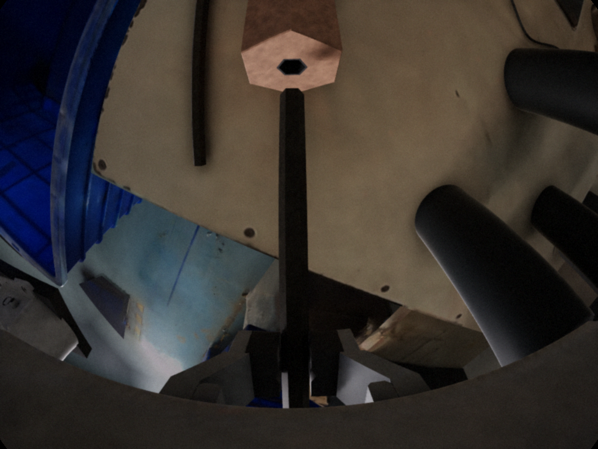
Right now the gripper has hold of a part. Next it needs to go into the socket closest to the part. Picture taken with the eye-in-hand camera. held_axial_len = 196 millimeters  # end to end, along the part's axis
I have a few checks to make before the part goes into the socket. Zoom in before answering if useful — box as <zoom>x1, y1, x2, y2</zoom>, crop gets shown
<zoom>240, 0, 400, 160</zoom>
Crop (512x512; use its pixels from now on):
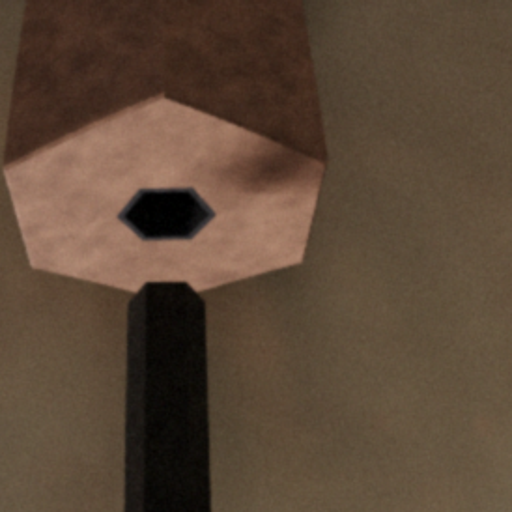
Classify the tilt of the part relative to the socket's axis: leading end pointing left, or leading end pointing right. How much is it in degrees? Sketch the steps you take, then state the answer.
Leading end at [166, 301]
20 mm back along its center line: [167, 429]
If it were straight, that would be at [168, 435]
The difference has a component of 1.7 px left
At about 8.12 px/mm, that's 1.7 / 8.12 = 0.2 mm
Its tail end leans asin(0.2 / 20) = 1° that way, so its leading end points right
Answer: Right, 1 degree
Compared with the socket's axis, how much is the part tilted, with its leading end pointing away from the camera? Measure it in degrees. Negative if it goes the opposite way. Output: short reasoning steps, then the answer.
If it were straight, the part would be seen about 57° from end-on
It's seen about 52° from end-on
Its tail end leans 57 - 52 = 5° closer to the camera, so its leading end points farther from the camera
Answer: 5
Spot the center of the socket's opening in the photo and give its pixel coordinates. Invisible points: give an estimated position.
[166, 215]
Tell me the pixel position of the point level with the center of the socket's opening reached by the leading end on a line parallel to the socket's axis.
[165, 215]
